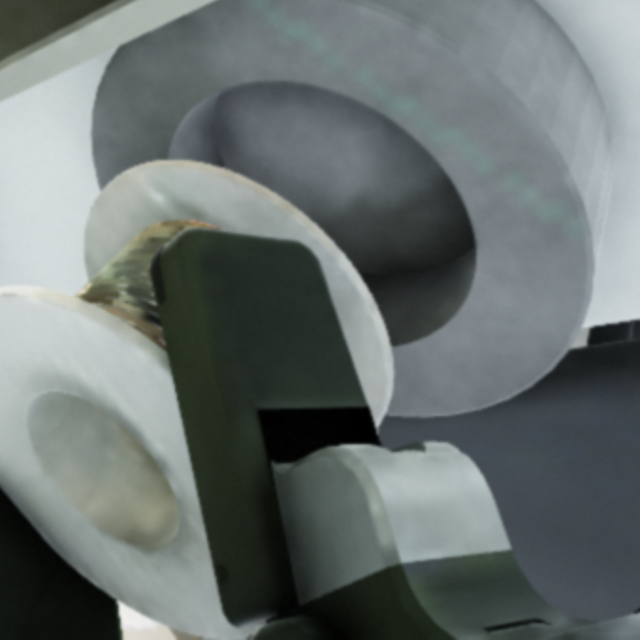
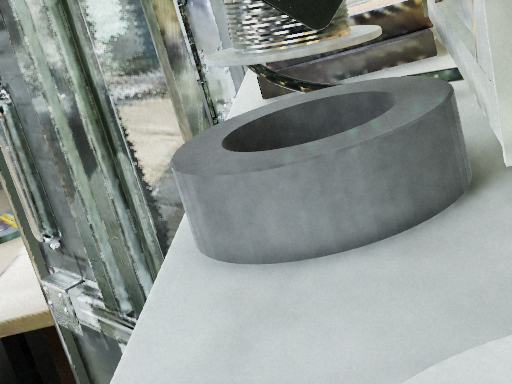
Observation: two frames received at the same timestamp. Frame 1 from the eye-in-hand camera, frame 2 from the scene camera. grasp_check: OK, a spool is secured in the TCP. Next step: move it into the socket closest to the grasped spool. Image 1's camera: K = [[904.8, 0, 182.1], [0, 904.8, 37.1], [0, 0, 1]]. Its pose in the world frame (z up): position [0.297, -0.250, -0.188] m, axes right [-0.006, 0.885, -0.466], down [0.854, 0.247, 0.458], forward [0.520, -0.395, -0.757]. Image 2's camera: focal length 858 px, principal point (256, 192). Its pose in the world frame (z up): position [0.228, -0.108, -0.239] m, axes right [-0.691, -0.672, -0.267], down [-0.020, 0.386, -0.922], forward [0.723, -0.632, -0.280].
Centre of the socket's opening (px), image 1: (309, 222)
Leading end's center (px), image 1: (228, 311)
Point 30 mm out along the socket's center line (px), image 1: (229, 358)
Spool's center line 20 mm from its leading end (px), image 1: (150, 406)
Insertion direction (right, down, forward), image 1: [0.47, -0.46, 0.76]
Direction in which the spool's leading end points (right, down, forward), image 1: [0.54, -0.40, 0.74]
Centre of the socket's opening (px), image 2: (308, 119)
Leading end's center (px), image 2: (293, 48)
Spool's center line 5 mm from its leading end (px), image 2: (290, 31)
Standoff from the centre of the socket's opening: 20.1 mm
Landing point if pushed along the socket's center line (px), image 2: (310, 115)
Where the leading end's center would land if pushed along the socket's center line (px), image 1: (280, 226)
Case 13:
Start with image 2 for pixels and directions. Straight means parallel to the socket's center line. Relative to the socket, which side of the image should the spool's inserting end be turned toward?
Right
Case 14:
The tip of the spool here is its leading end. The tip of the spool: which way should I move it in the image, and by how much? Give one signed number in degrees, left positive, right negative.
-5.2°
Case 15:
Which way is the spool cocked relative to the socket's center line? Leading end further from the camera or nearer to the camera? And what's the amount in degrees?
2.1° nearer
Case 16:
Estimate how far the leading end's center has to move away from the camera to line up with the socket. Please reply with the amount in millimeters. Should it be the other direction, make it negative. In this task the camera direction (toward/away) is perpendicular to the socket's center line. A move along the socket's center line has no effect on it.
-5.6
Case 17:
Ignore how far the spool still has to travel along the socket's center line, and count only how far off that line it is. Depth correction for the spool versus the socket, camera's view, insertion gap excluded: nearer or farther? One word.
nearer
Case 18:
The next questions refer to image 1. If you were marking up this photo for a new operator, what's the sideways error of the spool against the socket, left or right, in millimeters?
Left, 3.5 mm
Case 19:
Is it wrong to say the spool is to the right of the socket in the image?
Yes
